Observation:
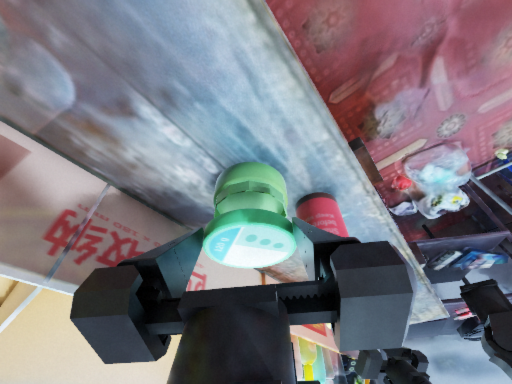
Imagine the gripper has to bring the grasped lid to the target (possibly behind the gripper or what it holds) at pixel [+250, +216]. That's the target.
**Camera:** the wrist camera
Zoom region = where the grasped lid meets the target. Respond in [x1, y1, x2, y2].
[170, 150, 300, 280]
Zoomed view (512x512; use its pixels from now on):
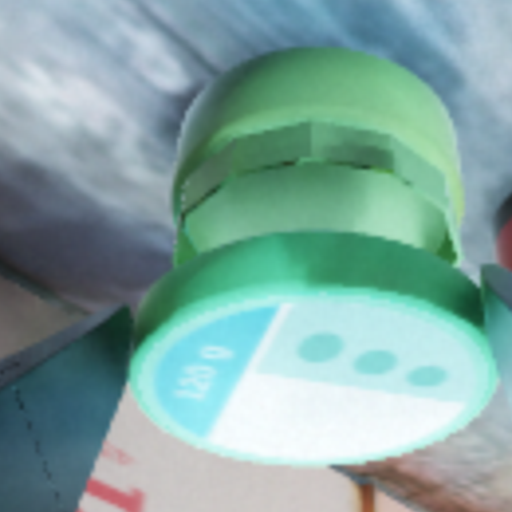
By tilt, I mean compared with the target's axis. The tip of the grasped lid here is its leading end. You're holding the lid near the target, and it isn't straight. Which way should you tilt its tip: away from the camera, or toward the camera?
away
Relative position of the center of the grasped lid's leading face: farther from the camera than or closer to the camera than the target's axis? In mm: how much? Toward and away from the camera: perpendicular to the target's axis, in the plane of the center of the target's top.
8.2 mm closer
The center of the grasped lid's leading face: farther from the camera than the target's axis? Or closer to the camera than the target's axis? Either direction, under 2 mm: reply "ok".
closer
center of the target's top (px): (317, 261)
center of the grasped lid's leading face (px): (314, 333)
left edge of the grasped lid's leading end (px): (138, 335)
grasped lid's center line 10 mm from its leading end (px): (314, 369)
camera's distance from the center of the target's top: 25.6 cm
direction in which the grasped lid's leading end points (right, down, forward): [-0.02, -0.74, 0.67]
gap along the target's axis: 30.0 mm
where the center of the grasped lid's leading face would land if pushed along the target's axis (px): (315, 242)
